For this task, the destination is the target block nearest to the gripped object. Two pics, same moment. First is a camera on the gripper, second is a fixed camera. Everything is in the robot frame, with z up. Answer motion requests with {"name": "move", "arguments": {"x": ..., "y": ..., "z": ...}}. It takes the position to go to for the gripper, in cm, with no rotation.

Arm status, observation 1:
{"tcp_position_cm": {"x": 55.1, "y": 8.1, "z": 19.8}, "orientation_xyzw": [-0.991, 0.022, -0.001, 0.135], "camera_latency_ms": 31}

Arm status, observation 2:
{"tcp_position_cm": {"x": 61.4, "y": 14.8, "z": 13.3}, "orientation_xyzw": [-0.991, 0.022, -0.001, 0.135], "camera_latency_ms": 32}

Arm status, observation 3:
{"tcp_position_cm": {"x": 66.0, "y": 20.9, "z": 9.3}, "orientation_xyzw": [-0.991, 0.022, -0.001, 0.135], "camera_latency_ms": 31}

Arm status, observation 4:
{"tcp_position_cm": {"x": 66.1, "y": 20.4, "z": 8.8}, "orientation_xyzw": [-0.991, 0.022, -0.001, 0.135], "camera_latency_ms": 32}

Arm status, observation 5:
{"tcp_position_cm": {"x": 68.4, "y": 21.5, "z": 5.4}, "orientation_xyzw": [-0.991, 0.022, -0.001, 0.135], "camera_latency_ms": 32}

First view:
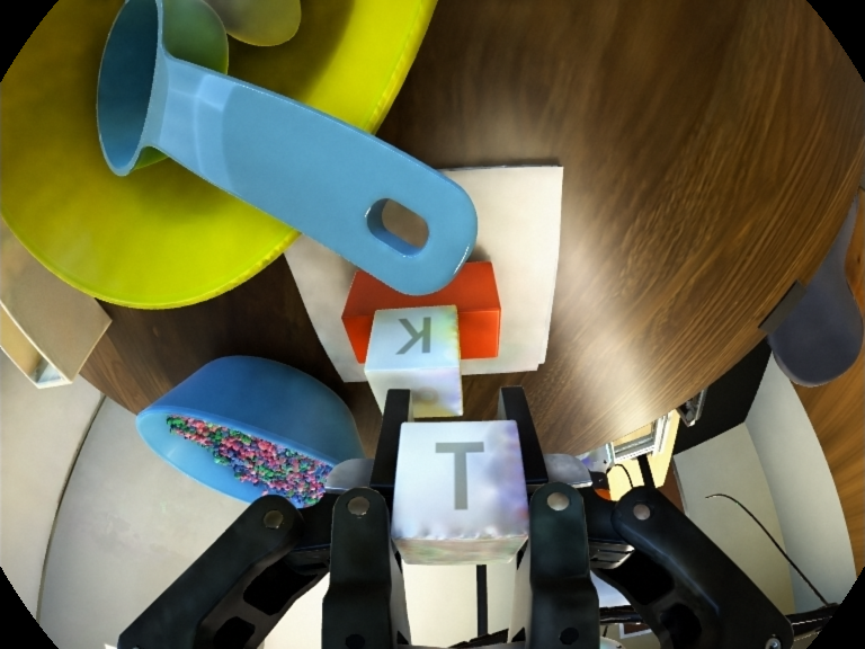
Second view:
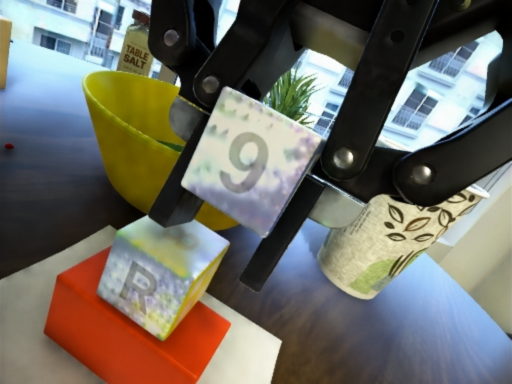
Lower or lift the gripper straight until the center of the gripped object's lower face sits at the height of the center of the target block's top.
{"name": "move", "arguments": {"x": 68.4, "y": 21.5, "z": 3.3}}
